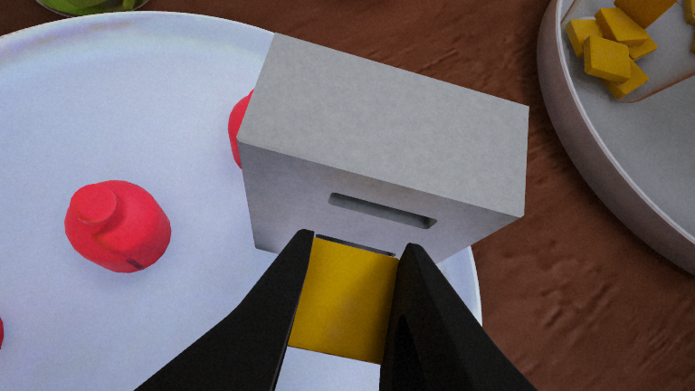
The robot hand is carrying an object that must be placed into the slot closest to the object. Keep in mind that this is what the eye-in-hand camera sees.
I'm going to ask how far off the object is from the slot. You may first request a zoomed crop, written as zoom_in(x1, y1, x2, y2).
zoom_in(240, 151, 480, 391)
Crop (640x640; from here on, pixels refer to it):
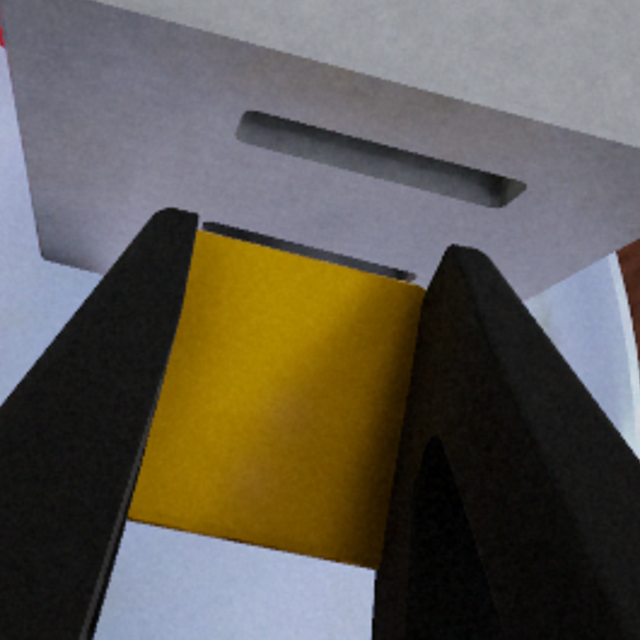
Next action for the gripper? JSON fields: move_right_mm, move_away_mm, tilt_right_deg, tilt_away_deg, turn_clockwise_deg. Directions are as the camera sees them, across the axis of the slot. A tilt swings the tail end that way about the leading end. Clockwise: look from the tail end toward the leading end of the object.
{"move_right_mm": 4.5, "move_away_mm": 0.1, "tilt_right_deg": -1, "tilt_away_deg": -4, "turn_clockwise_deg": -6}
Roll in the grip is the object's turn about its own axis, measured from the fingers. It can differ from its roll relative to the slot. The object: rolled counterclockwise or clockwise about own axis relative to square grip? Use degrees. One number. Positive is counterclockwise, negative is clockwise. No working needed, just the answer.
-6
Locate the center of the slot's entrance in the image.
(378, 161)
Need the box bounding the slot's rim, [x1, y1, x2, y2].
[232, 107, 532, 210]
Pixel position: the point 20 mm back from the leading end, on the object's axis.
(256, 506)
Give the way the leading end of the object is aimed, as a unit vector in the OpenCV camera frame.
[0.19, -0.93, 0.32]
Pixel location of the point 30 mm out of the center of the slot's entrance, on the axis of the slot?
(310, 516)
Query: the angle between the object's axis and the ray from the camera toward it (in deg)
78°
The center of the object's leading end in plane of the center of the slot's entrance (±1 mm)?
no
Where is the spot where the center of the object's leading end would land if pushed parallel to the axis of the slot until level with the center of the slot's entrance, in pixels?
(328, 150)
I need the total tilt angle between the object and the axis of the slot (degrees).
4°
